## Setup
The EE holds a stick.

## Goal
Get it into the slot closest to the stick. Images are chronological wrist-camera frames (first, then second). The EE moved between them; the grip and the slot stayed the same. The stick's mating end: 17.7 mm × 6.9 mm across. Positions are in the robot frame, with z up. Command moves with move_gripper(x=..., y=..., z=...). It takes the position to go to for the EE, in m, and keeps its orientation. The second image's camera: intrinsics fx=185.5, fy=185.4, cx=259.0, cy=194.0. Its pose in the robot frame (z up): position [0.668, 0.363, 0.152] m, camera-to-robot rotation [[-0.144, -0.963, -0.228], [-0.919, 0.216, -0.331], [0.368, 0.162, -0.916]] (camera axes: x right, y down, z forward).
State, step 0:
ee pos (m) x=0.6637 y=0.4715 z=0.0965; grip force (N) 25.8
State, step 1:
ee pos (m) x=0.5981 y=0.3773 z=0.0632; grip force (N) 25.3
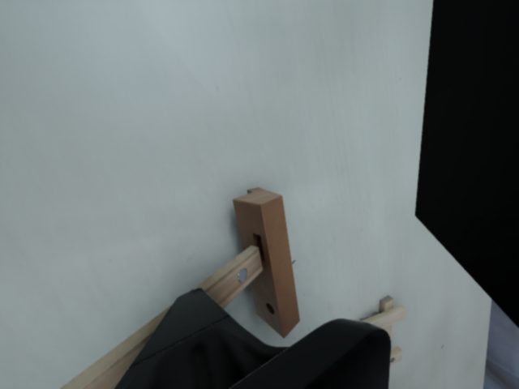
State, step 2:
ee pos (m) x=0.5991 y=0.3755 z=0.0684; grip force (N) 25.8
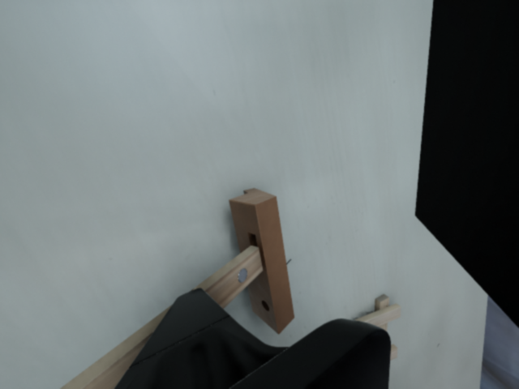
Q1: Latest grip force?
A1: 25.8 N
